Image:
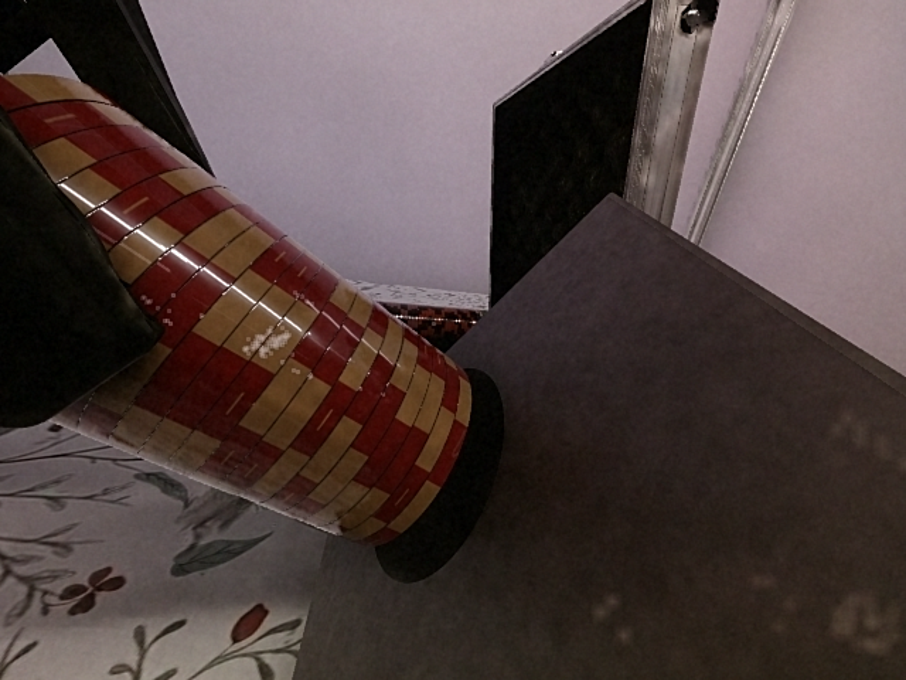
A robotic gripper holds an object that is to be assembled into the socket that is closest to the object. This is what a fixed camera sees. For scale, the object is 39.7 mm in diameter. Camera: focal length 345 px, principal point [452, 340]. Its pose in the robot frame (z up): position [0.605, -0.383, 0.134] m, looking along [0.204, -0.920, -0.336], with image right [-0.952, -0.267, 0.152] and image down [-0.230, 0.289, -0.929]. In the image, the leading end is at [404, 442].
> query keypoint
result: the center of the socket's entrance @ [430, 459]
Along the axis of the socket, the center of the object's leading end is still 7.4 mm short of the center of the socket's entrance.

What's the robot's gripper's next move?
Swing the object's tail end 4.6° toward the bottom of the picture and 2.5° away from the viewer, pivoting on its leading end. Then push it straight in.
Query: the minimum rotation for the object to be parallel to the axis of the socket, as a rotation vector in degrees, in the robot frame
[-3, 5, 0]
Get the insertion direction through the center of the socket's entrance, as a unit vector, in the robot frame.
[-0.76, -0.43, -0.48]
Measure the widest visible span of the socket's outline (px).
227
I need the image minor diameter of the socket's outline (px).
109
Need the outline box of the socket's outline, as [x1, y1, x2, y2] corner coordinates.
[372, 368, 504, 583]
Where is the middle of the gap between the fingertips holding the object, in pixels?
[179, 314]
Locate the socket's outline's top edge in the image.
[468, 368]
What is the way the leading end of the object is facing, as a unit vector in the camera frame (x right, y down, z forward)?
[0.71, 0.57, 0.41]
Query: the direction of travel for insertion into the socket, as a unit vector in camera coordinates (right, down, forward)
[0.77, 0.50, 0.40]
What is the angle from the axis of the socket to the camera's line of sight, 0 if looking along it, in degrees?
60.4
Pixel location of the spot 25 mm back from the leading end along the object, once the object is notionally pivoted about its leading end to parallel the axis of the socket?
[290, 390]
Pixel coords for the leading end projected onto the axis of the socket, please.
[402, 446]
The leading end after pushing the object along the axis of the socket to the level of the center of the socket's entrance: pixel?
[432, 454]
